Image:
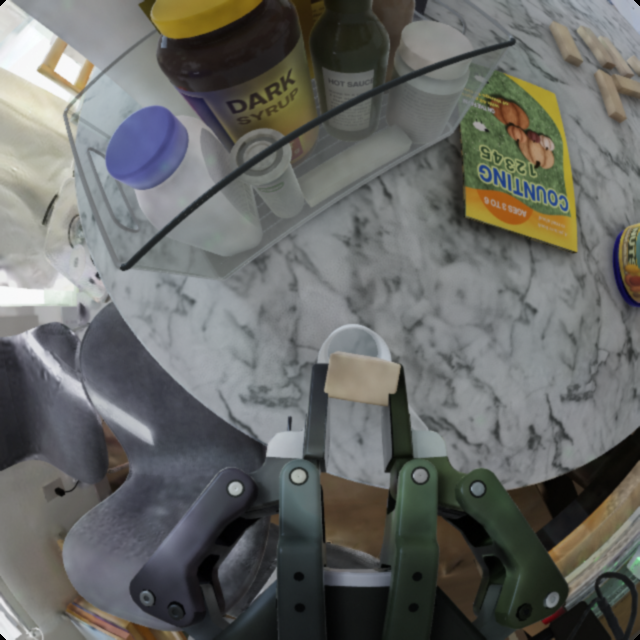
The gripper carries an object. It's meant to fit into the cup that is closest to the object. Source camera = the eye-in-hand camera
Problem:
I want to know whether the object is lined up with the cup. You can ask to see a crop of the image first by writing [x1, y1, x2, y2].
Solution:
[260, 300, 440, 480]
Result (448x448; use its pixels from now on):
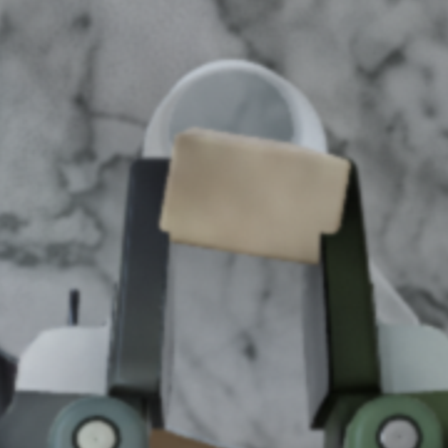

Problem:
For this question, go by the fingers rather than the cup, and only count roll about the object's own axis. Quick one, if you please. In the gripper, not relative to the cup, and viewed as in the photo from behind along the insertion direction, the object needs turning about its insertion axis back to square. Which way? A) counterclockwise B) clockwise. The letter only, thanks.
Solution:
A

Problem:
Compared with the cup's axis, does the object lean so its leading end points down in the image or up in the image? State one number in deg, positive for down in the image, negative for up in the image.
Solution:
8
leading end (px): (238, 167)
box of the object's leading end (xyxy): [180, 127, 295, 207]
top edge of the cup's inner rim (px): (236, 70)
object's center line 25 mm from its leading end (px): (241, 175)
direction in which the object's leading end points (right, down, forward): [0.08, 0.09, 0.99]

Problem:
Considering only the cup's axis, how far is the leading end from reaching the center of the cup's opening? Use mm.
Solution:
Unclear when looking along the axis: roughly 10 to 31 mm. A look from the side would settle it.
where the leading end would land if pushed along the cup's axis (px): (236, 157)
